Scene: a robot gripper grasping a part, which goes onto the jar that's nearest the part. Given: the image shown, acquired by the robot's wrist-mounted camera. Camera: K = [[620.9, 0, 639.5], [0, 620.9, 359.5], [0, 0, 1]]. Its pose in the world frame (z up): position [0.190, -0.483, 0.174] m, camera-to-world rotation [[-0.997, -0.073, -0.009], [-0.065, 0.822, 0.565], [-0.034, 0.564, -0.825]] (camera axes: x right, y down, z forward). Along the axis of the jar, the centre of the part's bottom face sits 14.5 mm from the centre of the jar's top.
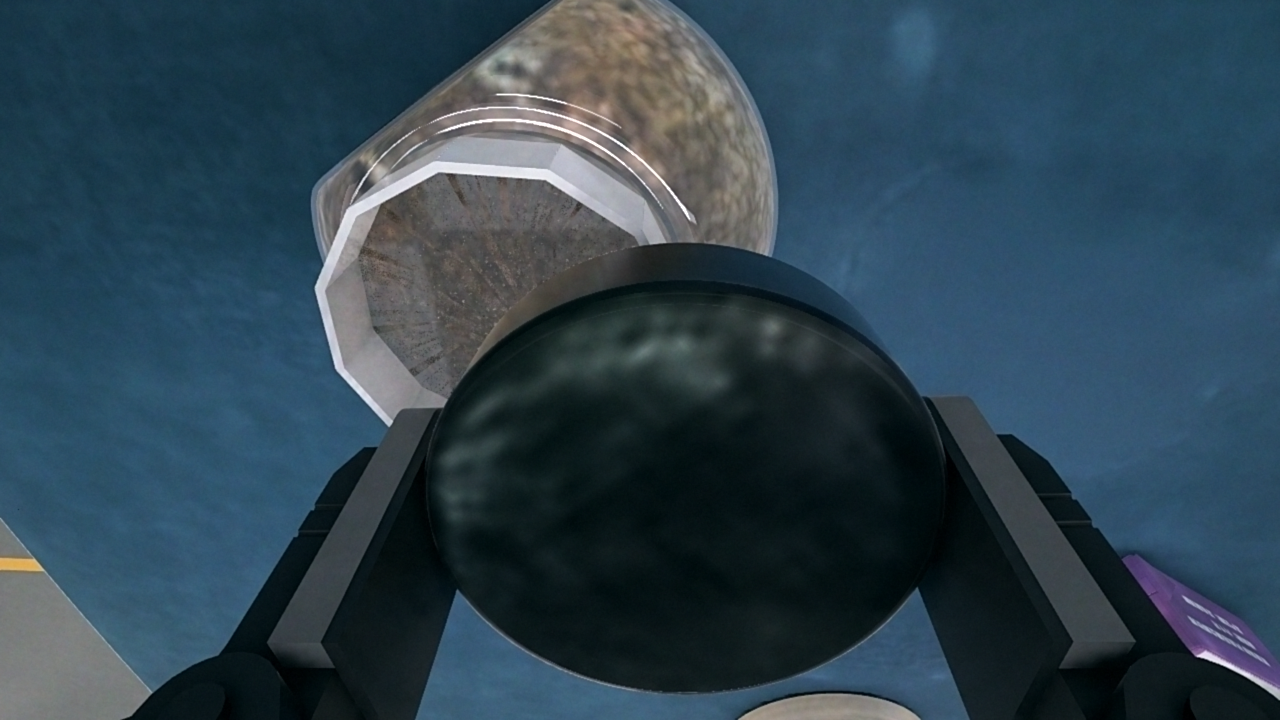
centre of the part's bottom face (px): (678, 457)
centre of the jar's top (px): (503, 342)
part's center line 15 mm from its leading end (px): (680, 531)
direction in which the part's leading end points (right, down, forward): [0.04, -0.46, 0.89]
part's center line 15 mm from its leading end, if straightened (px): (681, 542)
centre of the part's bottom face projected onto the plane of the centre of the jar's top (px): (677, 395)

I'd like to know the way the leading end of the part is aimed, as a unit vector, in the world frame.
[-0.02, 0.12, -0.99]

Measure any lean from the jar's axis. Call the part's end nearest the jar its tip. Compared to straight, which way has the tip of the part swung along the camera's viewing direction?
Away from the camera

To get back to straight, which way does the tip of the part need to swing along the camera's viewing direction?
Toward the camera

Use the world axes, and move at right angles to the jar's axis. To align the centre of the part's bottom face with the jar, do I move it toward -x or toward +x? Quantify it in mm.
+x, 27.5 mm

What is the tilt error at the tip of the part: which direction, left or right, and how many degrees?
Right, 2°

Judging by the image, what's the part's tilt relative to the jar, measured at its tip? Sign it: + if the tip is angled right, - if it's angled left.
2°

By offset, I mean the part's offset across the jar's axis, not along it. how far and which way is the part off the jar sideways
28.2 mm right

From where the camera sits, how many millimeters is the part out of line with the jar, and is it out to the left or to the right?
28.2 mm, to the right

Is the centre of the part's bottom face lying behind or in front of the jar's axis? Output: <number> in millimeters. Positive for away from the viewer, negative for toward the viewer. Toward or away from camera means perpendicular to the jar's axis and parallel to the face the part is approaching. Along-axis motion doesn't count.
4.6

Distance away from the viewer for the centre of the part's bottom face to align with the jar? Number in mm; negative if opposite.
-4.6

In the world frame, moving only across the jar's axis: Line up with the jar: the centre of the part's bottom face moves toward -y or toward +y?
-y
